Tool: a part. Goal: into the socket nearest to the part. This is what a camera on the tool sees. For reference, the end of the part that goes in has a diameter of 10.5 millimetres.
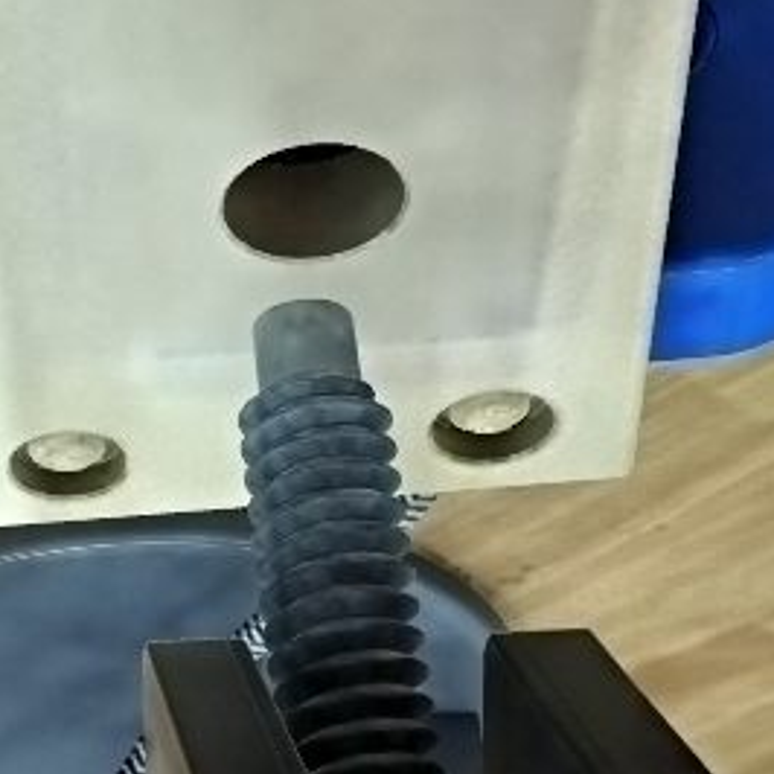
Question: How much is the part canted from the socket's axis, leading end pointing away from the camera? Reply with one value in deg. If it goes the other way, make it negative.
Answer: -10
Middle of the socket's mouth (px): (313, 205)
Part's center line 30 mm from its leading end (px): (351, 703)
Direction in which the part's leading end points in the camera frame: [-0.03, -0.90, 0.43]
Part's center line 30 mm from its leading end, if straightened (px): (340, 672)
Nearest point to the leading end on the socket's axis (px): (330, 342)
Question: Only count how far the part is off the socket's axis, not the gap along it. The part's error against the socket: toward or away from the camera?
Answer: Toward
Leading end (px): (301, 318)
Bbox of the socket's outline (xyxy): [223, 145, 405, 260]
